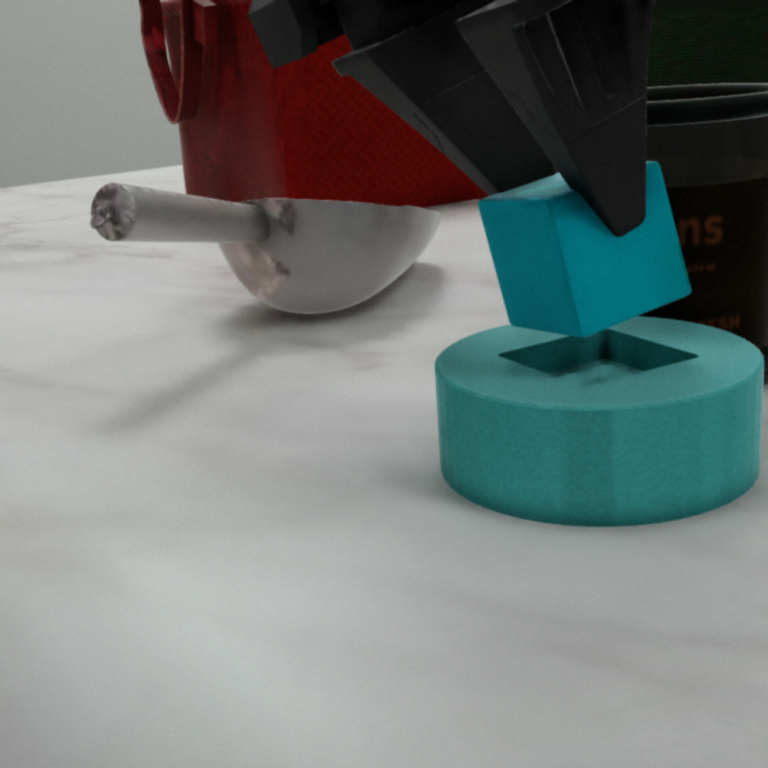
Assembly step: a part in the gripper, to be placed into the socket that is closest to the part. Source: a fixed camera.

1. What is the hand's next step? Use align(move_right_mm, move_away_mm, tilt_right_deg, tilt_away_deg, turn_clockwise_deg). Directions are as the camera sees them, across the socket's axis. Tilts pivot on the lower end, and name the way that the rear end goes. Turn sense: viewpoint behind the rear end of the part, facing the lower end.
align(-1.0, 0.1, 11, 1, -3)

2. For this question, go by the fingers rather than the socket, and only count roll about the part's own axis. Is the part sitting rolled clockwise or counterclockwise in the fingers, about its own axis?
clockwise

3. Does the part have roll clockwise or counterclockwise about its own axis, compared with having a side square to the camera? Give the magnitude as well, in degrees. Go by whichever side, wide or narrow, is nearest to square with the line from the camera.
34° counterclockwise

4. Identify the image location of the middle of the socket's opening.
(594, 354)

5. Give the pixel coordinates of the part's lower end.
(597, 311)

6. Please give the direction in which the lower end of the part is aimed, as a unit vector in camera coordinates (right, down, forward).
[0.26, 0.93, 0.27]

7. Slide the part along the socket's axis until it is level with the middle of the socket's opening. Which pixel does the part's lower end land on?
(597, 354)

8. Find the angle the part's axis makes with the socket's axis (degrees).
11
